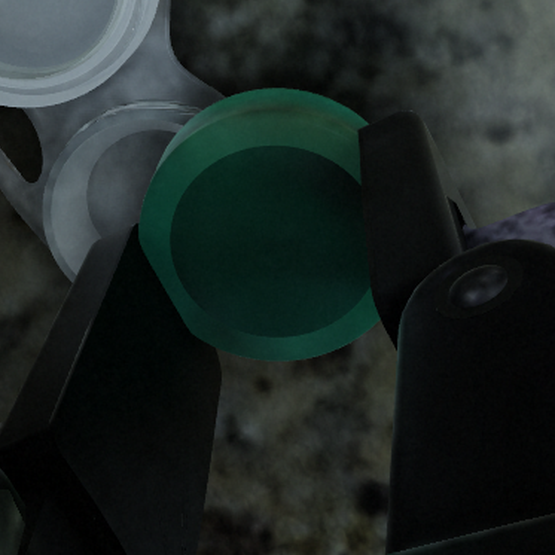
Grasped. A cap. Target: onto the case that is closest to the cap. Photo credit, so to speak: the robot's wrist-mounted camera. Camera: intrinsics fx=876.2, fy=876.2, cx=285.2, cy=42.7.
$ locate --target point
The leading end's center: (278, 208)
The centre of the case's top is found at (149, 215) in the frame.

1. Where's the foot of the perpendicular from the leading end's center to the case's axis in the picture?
(146, 223)
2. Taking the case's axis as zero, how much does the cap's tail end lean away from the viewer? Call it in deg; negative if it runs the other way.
6.0
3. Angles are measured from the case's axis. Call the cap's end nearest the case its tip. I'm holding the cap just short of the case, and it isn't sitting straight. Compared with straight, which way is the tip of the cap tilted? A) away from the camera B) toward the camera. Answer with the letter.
B
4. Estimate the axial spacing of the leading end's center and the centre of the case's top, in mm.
2.4
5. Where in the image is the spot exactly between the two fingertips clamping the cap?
(292, 253)
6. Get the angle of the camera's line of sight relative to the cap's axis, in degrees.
25.8
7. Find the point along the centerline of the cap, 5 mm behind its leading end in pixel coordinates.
(276, 227)
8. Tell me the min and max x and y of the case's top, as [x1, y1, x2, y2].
[41, 111, 257, 316]
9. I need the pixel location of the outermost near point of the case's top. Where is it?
(171, 112)
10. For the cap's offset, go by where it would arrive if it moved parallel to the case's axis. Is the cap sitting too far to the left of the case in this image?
No
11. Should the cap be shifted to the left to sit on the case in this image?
Yes
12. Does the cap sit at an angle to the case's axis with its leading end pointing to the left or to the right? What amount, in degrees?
0.4° right
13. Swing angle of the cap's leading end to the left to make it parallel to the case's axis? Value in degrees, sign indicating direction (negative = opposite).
0.4
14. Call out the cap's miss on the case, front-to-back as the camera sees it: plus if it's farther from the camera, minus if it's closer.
-5.3 mm
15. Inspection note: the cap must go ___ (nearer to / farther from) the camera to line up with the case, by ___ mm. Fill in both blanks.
Farther from, 5.3 mm
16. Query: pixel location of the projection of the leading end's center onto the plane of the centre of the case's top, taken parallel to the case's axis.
(278, 201)
